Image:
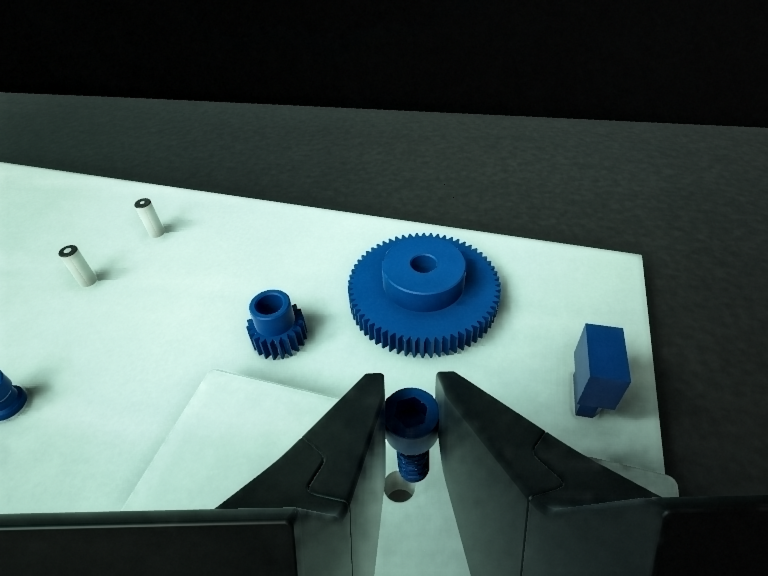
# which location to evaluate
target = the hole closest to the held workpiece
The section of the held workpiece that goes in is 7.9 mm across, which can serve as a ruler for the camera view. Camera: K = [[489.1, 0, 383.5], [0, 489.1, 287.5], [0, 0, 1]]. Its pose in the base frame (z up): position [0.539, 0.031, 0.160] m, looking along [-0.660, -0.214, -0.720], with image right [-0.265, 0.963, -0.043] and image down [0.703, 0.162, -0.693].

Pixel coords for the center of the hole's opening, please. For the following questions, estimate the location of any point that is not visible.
(399, 485)
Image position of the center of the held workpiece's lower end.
(413, 467)
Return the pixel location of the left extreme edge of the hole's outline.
(383, 485)
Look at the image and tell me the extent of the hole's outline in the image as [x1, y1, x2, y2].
[383, 470, 415, 501]
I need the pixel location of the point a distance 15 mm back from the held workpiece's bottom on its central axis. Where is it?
(412, 439)
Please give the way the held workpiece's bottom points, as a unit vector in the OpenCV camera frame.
[0.07, 0.69, 0.72]
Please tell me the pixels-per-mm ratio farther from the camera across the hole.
3.5
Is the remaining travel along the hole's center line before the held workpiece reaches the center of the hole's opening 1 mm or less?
no
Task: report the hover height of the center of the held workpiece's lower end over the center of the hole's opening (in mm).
19.0
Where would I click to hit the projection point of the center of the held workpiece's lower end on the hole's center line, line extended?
(397, 456)
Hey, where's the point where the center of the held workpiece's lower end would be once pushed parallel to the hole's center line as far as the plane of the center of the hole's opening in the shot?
(413, 496)
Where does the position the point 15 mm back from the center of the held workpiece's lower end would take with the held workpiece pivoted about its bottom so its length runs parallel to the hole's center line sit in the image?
(413, 439)
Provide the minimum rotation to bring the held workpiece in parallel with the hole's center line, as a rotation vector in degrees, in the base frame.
[-1, -1, 0]
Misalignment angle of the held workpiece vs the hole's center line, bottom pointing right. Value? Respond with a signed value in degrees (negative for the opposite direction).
1.3
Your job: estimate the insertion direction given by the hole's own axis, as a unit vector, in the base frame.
[0.00, 0.00, -1.00]
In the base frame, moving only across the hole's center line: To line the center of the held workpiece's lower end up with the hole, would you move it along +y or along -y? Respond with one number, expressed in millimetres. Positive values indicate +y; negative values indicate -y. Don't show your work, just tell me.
-4.6
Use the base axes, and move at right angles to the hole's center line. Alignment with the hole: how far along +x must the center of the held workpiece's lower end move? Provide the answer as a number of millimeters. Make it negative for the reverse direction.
-1.8
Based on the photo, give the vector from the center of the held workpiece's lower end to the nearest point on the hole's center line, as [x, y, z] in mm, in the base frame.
[-1.8, -4.6, 0.0]
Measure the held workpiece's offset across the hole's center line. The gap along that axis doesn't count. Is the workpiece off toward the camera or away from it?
toward
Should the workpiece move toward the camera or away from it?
away
